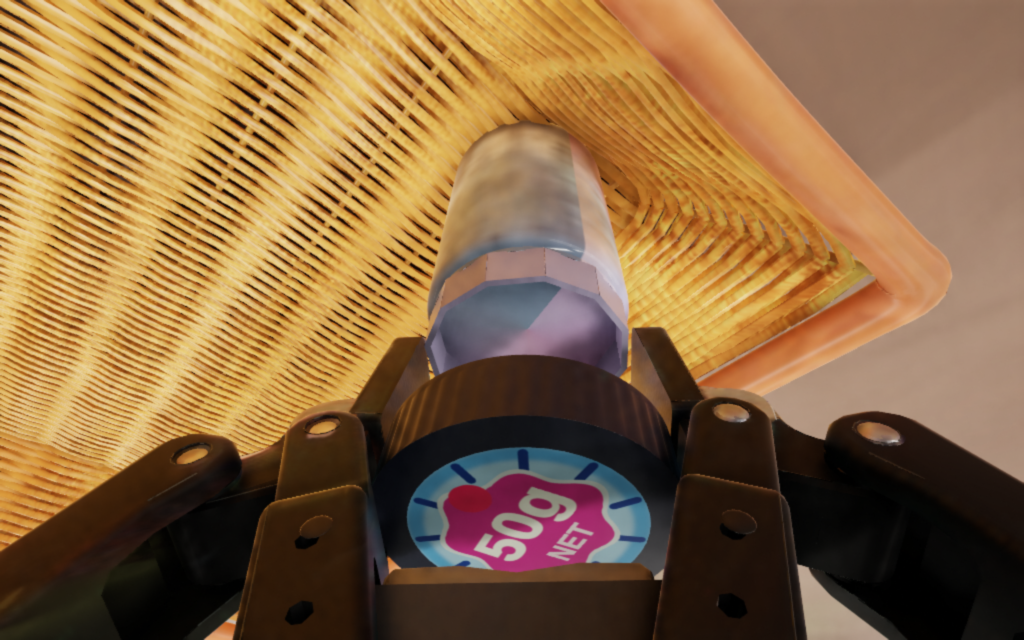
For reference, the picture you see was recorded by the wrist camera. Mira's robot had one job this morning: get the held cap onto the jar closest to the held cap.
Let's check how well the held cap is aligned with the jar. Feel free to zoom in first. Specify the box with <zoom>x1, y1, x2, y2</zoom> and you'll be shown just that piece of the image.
<zoom>330, 160, 750, 580</zoom>
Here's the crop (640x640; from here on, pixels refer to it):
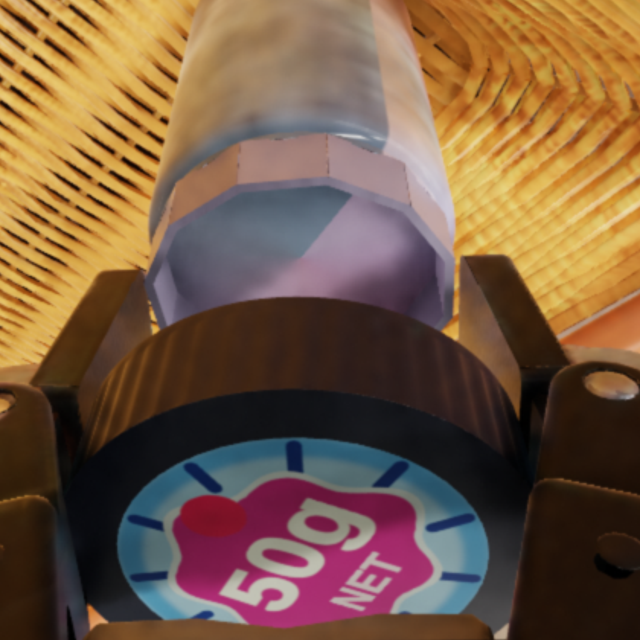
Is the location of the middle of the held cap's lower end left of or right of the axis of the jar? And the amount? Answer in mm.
0.2 mm right
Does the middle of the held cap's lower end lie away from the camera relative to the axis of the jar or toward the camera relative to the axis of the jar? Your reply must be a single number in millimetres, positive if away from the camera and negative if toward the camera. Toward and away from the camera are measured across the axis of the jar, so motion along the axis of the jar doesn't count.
0.1
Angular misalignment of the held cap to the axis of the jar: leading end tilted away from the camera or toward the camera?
Away
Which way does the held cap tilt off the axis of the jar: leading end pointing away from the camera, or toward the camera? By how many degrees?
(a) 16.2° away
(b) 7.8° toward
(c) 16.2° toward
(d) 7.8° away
d
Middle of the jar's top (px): x=300, y=300
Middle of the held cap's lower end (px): x=301, y=462
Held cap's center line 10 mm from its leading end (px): x=300, y=534
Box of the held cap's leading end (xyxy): [88, 293, 520, 585]
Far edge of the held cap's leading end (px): x=300, y=586
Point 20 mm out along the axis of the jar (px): x=299, y=414
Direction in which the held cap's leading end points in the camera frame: [0.04, -0.56, 0.82]
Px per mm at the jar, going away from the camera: 4.7
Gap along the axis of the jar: 26.9 mm
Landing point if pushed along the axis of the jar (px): x=302, y=301
